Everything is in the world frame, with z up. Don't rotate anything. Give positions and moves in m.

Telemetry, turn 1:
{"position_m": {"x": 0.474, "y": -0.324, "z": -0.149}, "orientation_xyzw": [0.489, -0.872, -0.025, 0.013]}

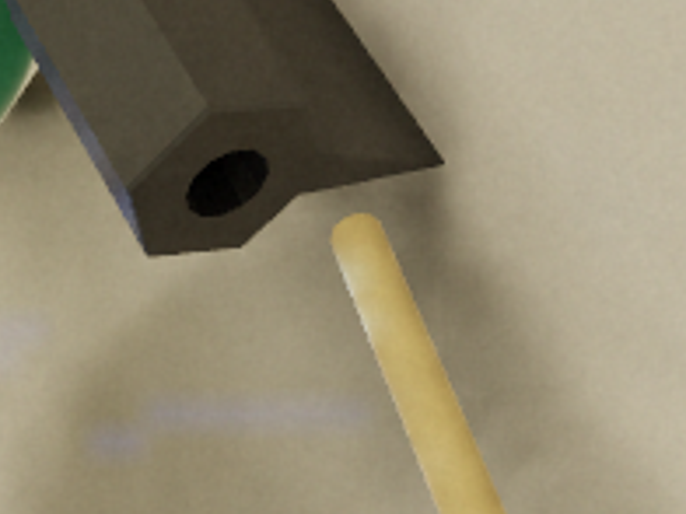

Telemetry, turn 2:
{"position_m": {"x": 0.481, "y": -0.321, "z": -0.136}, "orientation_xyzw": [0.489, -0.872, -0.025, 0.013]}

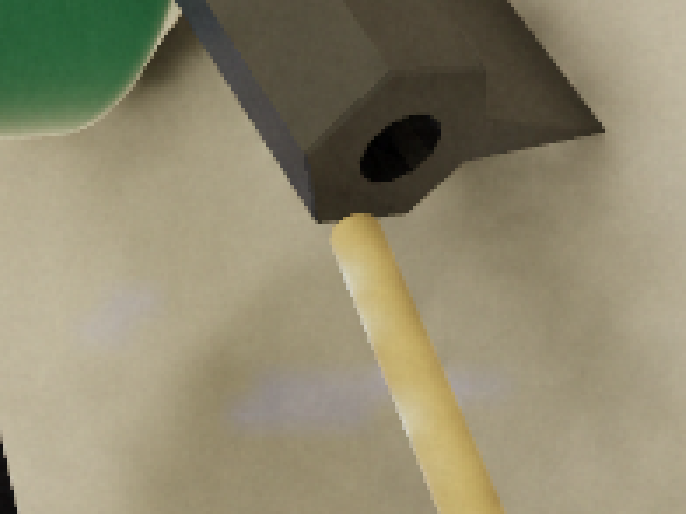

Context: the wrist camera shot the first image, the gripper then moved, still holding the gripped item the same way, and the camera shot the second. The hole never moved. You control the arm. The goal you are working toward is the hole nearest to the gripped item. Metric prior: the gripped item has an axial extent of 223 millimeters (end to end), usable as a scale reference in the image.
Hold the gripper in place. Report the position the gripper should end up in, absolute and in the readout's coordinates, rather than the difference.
{"x": 0.481, "y": -0.321, "z": -0.136}
